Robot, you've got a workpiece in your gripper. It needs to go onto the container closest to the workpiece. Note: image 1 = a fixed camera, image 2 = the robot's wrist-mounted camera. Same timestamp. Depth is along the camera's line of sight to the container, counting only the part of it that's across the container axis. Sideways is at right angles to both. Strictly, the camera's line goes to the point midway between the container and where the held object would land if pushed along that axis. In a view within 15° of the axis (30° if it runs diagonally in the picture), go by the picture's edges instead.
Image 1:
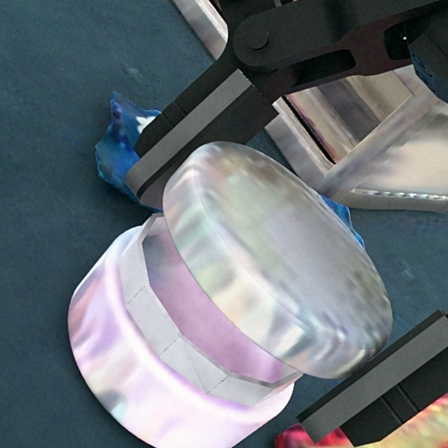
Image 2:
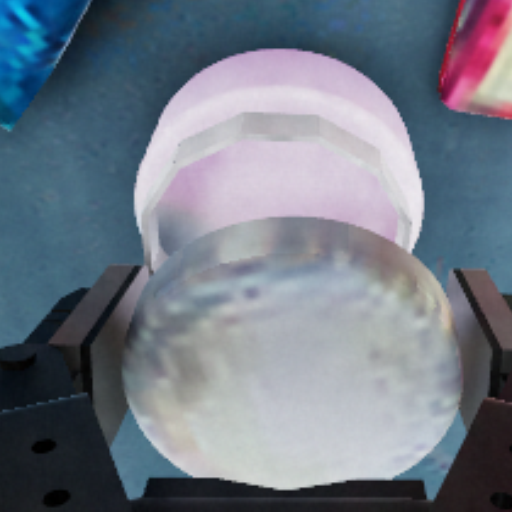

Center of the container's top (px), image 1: (227, 292)
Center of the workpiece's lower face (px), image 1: (267, 265)
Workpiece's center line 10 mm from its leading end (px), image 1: (297, 237)
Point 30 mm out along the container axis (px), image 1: (307, 215)
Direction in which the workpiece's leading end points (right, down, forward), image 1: [-0.61, 0.64, 0.46]
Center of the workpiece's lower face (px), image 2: (295, 349)
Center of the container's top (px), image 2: (276, 248)
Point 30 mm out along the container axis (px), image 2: (268, 363)
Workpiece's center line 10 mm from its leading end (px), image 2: (293, 391)
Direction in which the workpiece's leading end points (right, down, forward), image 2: [-0.02, -0.50, 0.87]
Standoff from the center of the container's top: 18.6 mm
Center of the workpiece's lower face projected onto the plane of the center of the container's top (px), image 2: (296, 281)
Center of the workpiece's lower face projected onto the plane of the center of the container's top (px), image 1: (217, 312)

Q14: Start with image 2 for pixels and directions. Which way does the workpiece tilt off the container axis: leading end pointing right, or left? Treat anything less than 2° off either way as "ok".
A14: ok

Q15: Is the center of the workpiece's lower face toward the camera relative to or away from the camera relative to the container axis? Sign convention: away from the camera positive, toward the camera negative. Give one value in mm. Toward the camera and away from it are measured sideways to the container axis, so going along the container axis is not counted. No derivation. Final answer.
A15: 8.7

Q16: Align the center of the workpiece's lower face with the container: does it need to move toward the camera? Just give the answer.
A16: Yes

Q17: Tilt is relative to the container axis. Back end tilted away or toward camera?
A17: toward

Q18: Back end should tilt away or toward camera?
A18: away

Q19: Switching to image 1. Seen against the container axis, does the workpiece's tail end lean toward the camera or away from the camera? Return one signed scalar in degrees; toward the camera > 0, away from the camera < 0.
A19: -3

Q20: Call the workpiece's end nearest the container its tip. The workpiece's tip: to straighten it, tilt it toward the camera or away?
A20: Away, by 3°.
